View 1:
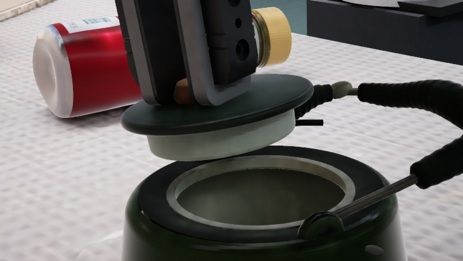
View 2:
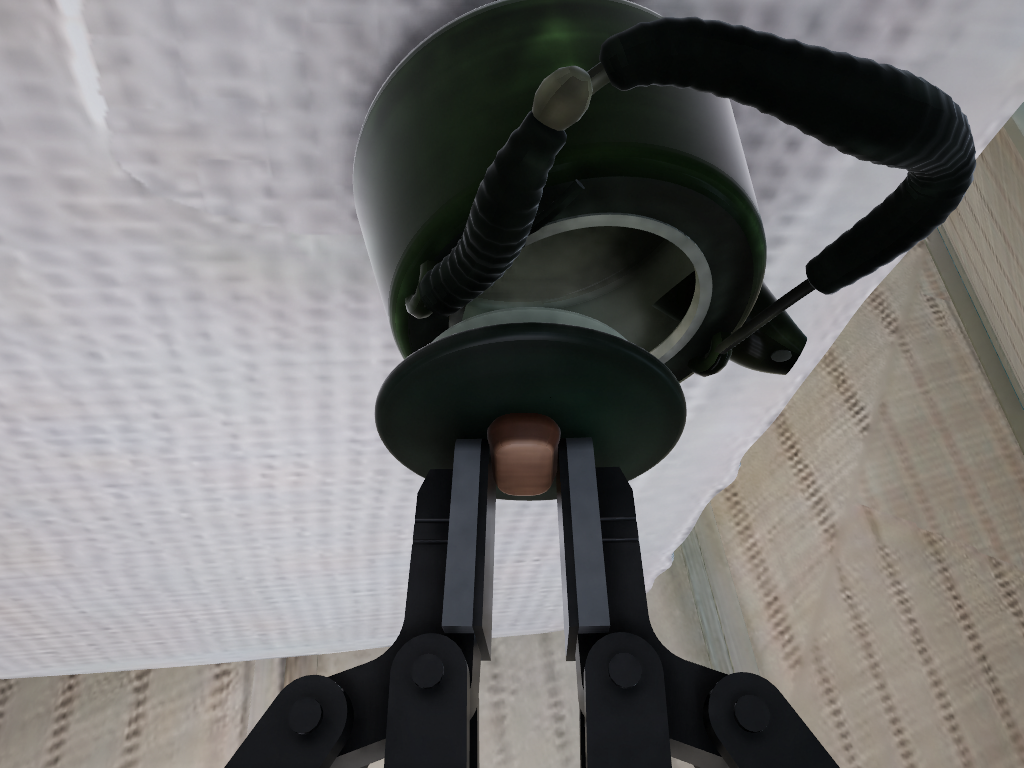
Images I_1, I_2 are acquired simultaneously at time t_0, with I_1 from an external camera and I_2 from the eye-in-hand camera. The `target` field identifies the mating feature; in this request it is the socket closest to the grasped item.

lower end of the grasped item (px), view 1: (223, 138)
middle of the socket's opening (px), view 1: (260, 187)
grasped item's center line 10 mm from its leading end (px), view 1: (217, 107)
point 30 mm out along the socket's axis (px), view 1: (257, 96)
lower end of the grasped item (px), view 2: (529, 379)
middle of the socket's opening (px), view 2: (581, 321)
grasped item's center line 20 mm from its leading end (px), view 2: (530, 462)
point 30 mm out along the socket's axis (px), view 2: (611, 433)
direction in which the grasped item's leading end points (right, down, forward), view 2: [0.01, -0.81, 0.59]
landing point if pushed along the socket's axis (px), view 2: (519, 330)
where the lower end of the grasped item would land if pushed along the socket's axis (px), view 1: (225, 179)

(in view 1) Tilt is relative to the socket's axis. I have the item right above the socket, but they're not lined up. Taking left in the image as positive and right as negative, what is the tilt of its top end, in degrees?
7°

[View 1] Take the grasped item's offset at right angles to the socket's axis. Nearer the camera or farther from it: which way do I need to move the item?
Nearer the camera.

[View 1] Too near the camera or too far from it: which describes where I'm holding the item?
Too far from it.

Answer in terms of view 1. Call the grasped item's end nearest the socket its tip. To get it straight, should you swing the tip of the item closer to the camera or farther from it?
farther

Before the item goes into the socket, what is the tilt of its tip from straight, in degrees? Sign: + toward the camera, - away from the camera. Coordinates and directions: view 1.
+4°

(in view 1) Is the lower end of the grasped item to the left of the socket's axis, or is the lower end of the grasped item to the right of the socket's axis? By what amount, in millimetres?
left, 11 mm

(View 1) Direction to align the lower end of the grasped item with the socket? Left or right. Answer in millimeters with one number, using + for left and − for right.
-11
